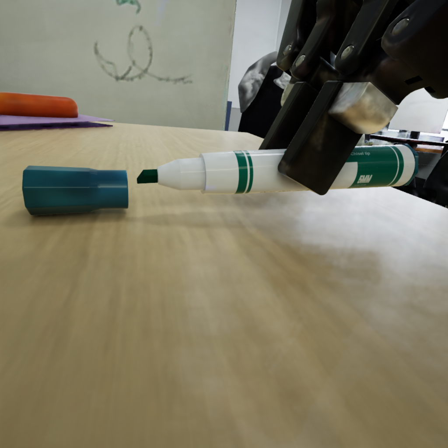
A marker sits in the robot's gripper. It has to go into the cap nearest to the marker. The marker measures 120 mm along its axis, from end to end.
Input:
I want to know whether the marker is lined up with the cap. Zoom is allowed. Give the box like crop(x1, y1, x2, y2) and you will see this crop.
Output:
crop(110, 130, 210, 230)
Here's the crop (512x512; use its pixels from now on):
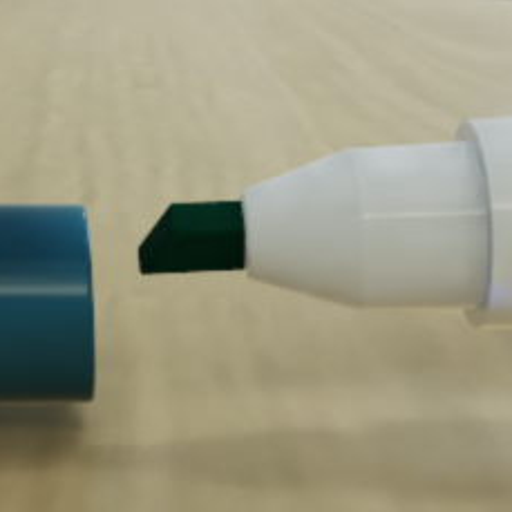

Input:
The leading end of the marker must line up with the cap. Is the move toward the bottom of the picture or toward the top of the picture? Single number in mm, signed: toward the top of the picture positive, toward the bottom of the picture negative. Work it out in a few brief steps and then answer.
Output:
Leading end at (137, 248), cap at (89, 303)
Gap along the axis ≈ 3.4 mm
Pushed straight in, it lands at (89, 248)
Its miss has a component of 55.5 px toward the top of the picture
Scale that way ≈ 13.76 px/mm
Offset = 55.5 / 13.76 = 4.0 mm
Final answer: -4.0

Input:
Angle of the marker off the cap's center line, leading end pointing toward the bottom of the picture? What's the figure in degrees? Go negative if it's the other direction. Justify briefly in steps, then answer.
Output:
Leading end at (137, 248)
20 mm back along its center line: (409, 236)
If it were straight, that would be at (407, 248)
The difference has a component of 11.4 px toward the top of the picture
At about 13.24 px/mm, that's 11.4 / 13.24 = 0.9 mm
Its rear end leans asin(0.9 / 20) = 3° that way, so its leading end points toward the bottom of the picture
Final answer: 3

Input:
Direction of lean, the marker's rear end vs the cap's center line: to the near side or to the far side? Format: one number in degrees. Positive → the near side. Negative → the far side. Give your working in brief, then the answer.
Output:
Leading end at (137, 248)
20 mm back along its center line: (409, 236)
If it were straight, that would be at (407, 248)
The difference has a component of 3.4 px to the near side
At about 2.98 px/mm, that's 3.4 / 2.98 = 1.1 mm
Its rear end leans asin(1.1 / 20) = 3° that way, so its leading end points to the far side
Final answer: 3
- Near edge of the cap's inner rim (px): (93, 305)
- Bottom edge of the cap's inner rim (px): (93, 391)
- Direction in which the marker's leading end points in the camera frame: [-0.96, 0.08, -0.26]
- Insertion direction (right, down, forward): [-0.94, 0.05, -0.32]
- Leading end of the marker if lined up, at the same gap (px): (136, 303)
